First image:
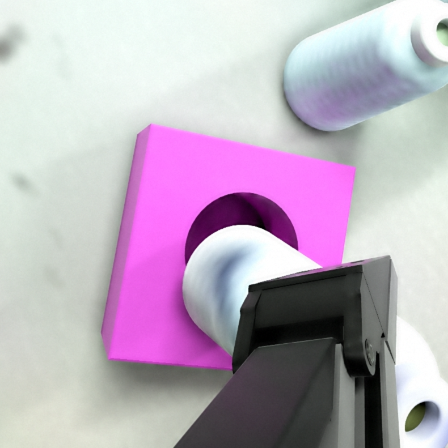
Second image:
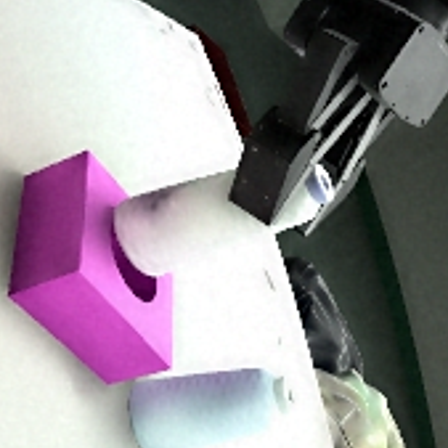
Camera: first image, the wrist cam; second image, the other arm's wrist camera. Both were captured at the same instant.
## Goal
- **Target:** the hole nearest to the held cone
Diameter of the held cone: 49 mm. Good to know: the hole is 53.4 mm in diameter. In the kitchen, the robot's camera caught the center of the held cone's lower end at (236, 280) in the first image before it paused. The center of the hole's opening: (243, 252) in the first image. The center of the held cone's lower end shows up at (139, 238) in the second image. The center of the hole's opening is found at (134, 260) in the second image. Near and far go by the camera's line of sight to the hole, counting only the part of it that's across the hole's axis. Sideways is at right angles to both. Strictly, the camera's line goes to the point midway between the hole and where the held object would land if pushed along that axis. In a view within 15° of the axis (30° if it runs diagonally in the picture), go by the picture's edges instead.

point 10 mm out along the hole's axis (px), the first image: (250, 254)
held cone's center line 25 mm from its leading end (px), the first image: (260, 298)
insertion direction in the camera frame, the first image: [-0.29, 0.03, 0.96]
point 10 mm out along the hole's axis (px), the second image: (149, 255)
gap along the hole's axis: 9.7 mm
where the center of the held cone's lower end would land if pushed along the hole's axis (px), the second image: (124, 243)
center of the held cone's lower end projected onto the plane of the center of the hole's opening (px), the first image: (229, 277)
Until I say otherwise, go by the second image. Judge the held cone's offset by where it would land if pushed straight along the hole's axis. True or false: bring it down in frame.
True
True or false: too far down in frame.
False
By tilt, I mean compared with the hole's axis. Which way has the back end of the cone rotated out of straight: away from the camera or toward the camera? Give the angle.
Toward the camera, 8°
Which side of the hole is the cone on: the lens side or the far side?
the lens side
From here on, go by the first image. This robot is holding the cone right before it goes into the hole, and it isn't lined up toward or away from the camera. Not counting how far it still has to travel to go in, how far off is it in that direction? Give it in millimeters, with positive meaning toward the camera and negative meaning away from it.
+1.6 mm
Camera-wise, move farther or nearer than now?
Farther
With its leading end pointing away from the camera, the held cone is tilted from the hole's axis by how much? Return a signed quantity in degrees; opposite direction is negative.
-6
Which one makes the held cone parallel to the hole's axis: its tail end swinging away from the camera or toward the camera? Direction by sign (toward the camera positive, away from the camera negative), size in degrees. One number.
6
